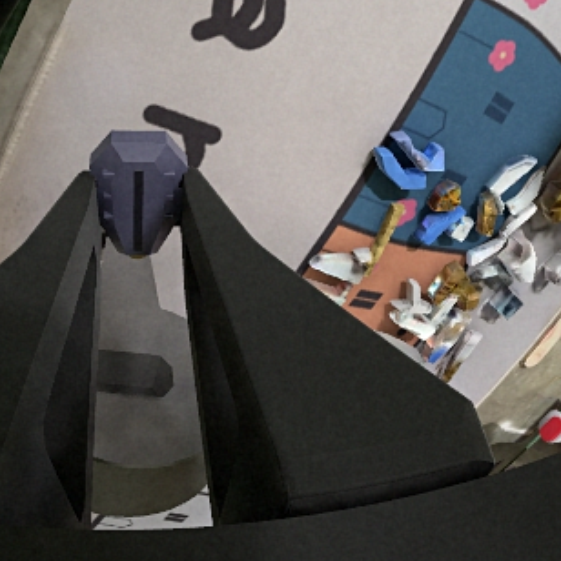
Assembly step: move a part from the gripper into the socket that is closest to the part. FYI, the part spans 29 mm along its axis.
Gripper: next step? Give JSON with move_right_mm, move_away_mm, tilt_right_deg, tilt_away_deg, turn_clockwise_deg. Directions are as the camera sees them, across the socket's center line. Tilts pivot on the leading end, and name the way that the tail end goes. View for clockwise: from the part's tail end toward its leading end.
{"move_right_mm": 3.6, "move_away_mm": 6.0, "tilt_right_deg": 7, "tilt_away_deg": 10, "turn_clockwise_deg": 0}
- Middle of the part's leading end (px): (137, 251)
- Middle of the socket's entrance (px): (129, 372)
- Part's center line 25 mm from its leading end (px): (138, 153)
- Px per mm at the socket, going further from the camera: 2.7
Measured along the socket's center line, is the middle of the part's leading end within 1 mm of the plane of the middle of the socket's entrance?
No
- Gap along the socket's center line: 42.9 mm
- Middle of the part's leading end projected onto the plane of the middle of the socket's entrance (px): (112, 386)
